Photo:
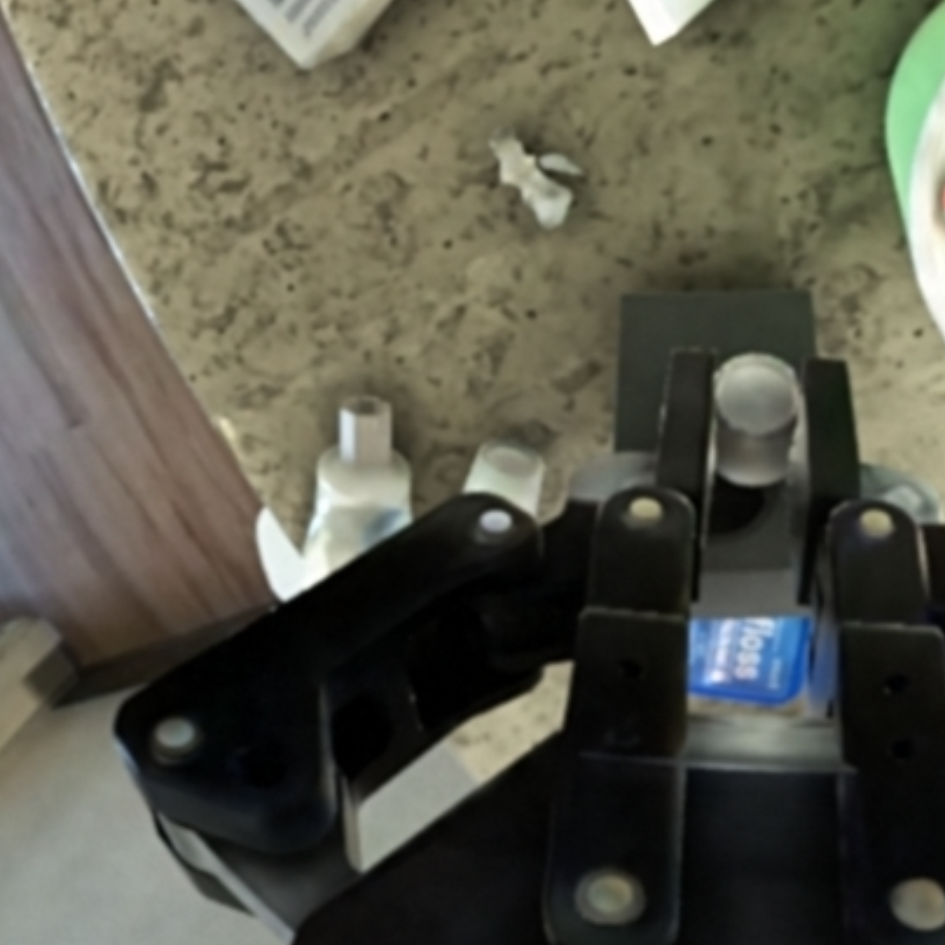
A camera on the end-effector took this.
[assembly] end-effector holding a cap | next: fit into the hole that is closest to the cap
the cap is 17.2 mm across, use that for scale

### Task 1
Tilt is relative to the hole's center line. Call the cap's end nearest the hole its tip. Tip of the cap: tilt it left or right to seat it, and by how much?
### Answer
Right by 3°
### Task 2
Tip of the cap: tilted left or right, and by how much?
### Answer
Left by 3°
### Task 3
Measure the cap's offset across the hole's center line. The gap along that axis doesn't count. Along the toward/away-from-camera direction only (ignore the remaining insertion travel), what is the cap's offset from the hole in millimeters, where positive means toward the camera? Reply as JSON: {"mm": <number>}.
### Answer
{"mm": 1.4}
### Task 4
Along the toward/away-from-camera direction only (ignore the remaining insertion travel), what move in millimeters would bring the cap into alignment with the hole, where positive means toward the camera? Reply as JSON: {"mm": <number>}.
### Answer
{"mm": -1.4}
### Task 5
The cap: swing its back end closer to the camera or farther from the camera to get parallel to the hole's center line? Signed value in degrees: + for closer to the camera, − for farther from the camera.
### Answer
-8
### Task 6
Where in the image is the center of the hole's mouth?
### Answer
(712, 487)
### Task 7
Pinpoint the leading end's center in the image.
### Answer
(752, 440)
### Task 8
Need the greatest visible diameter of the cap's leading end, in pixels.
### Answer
103
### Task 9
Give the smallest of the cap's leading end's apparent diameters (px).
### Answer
91
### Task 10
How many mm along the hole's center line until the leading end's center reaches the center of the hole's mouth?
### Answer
18.6 mm
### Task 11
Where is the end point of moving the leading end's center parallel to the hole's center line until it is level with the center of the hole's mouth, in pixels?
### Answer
(753, 492)
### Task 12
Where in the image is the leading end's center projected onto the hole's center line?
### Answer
(708, 434)
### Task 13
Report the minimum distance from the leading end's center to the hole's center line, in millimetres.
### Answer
7.6
